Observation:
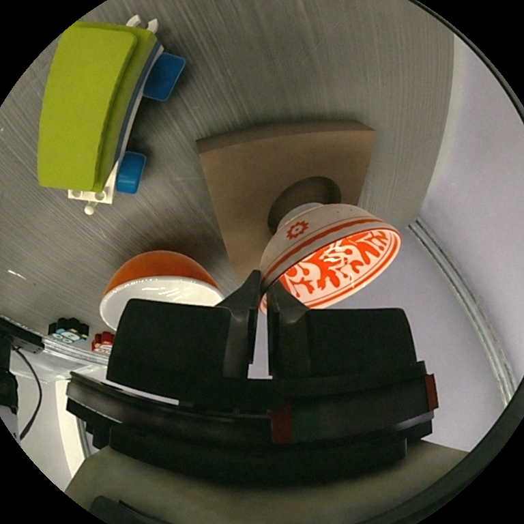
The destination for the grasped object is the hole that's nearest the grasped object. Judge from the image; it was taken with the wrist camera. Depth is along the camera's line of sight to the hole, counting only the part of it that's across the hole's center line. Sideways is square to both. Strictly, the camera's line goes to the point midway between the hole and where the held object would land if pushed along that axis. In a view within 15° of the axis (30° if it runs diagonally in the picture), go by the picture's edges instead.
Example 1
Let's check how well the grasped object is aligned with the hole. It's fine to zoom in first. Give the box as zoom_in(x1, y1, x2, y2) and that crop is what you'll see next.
zoom_in(210, 130, 400, 320)
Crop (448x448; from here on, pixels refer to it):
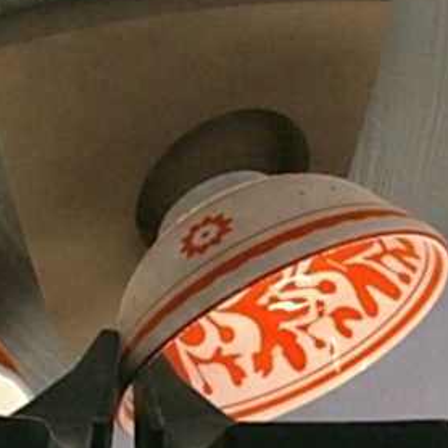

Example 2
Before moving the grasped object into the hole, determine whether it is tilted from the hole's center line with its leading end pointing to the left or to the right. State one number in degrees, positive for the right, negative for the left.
+4

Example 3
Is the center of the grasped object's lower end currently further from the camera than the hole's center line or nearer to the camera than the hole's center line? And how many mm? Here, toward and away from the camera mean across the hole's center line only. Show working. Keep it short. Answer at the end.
Leading end at (221, 222), hole at (228, 193)
Gap along the axis ≈ 5.5 mm
Pushed straight in, it lands at (214, 213)
Its miss has a component of 8.2 px further from the camera
Scale that way ≈ 1.73 px/mm
Offset = 8.2 / 1.73 = 4.7 mm
Answer: 4.7 mm further

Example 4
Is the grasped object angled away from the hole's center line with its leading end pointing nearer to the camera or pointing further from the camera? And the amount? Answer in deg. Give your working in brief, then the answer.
Leading end at (221, 222)
50 mm back along its center line: (283, 336)
If it were straight, that would be at (291, 330)
The difference has a component of 1.3 px further from the camera
At about 1.24 px/mm, that's 1.3 / 1.24 = 1.0 mm
Its back end leans asin(1.0 / 50) = 1° that way, so its leading end points nearer to the camera
Answer: 1° nearer
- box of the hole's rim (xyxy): [135, 108, 309, 263]
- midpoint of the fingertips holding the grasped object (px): (125, 328)
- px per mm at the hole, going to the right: 2.7
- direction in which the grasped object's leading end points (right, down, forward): [-0.29, -0.80, 0.52]
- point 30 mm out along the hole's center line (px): (269, 251)
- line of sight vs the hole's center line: 50°
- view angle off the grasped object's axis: 54°
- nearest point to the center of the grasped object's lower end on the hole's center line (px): (235, 203)
